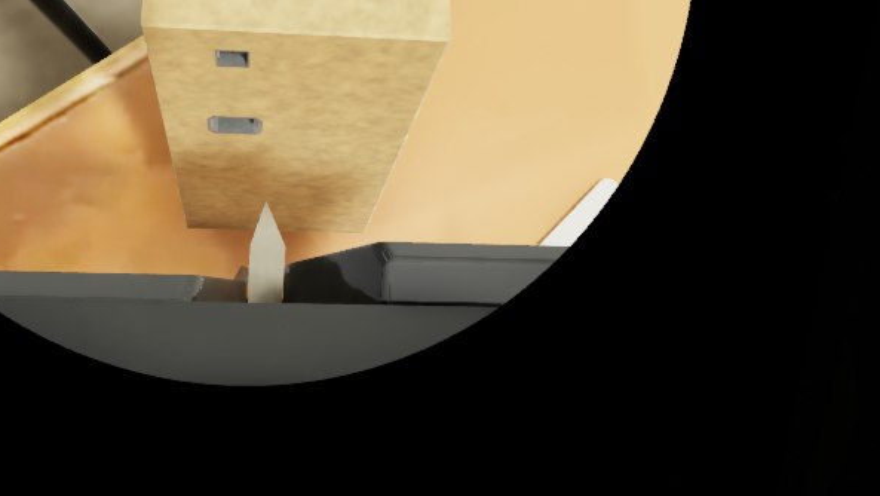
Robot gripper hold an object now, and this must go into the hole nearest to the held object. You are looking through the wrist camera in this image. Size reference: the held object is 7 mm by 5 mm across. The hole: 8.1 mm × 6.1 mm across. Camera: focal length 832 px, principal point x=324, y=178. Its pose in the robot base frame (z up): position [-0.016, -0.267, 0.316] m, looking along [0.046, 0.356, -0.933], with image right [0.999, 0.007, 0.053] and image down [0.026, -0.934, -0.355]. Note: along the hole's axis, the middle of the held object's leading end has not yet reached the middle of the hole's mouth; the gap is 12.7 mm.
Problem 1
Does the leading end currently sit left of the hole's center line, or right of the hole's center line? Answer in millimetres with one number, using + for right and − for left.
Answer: 5.9

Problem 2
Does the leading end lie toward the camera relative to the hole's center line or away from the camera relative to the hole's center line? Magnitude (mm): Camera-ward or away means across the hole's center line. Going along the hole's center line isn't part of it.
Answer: Away, 3.0 mm

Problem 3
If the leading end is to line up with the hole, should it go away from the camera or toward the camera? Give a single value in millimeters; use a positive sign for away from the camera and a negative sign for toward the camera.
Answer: -3.0

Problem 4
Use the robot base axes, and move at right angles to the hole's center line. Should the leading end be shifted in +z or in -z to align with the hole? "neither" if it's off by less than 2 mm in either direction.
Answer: +z

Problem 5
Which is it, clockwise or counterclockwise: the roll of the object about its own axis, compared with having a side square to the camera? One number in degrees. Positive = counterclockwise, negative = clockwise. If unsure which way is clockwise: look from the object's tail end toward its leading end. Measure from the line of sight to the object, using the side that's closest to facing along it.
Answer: -9

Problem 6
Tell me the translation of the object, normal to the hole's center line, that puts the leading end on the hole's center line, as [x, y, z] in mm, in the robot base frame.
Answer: [-5.7, 0.0, 3.2]

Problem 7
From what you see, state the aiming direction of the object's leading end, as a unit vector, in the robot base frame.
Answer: [-0.01, 1.00, 0.00]

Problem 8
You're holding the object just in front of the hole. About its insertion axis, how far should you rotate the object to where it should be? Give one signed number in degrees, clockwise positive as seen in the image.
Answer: -8°

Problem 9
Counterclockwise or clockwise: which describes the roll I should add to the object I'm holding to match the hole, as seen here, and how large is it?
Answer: Counterclockwise, 8°.
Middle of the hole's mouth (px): x=235, y=125
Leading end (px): x=266, y=201
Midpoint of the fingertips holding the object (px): x=264, y=315
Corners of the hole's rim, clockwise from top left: x=210, y=117, x=258, y=119, x=258, y=133, x=212, y=131
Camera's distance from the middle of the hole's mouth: 14.5 cm
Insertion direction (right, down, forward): [0.00, -0.93, 0.36]
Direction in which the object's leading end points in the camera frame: [0.00, -0.94, 0.35]
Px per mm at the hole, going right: 5.8
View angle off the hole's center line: 66 degrees
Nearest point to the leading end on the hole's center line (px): x=231, y=194
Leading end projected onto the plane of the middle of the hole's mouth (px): x=268, y=133
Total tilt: 0 degrees
